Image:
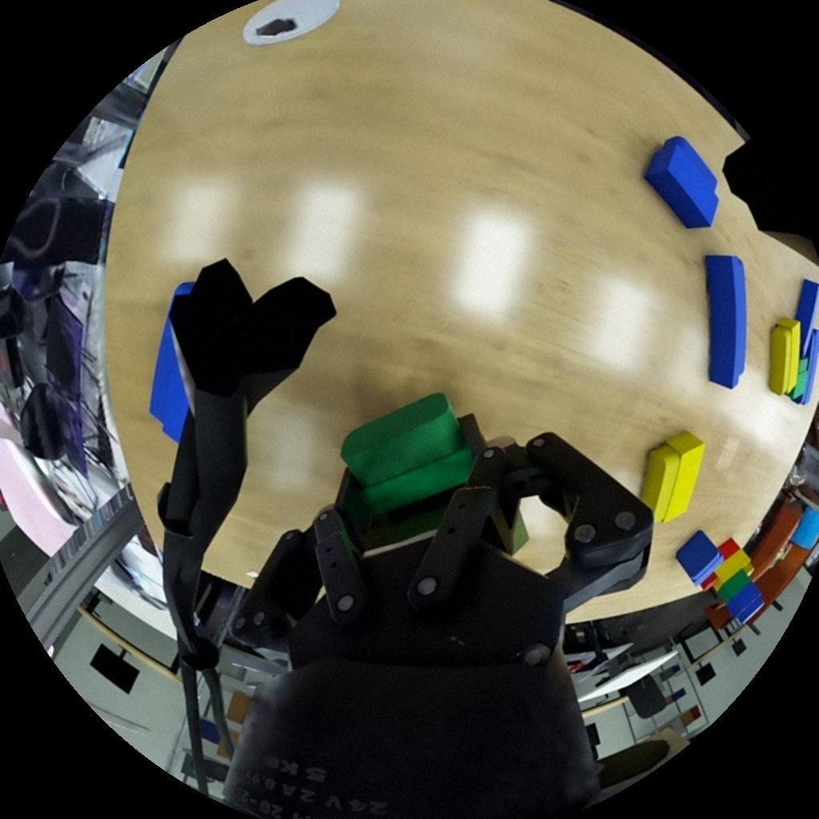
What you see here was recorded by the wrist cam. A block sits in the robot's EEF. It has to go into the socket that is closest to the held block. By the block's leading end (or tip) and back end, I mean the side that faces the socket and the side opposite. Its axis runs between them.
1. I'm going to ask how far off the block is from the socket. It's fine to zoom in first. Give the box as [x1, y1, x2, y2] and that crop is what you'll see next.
[300, 370, 510, 580]
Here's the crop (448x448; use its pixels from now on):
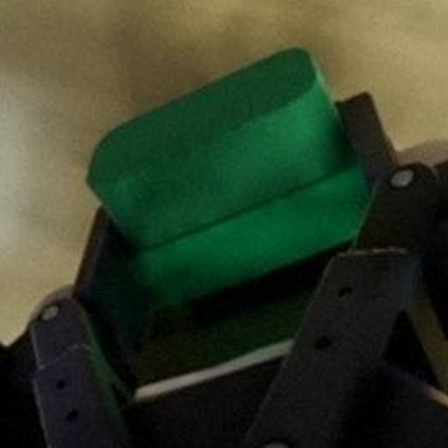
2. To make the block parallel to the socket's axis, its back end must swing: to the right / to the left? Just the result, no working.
Right
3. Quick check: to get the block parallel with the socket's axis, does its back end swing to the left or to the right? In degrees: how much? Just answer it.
2° right
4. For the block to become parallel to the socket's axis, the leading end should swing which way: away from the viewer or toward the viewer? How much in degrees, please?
4° toward
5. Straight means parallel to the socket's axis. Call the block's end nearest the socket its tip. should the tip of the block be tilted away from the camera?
no
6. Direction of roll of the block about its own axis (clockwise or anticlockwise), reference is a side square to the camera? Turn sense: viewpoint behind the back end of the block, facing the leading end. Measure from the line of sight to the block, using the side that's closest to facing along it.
Clockwise
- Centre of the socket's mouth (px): (260, 265)
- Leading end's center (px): (265, 231)
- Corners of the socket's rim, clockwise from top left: (162, 265), (363, 189), (385, 261), (149, 342)
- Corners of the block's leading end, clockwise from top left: (164, 235), (365, 152), (391, 222), (157, 312)
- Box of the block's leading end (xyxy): [157, 152, 391, 312]
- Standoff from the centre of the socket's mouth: 9 mm
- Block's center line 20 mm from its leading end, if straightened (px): (232, 172)
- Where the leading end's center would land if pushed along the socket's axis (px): (278, 254)
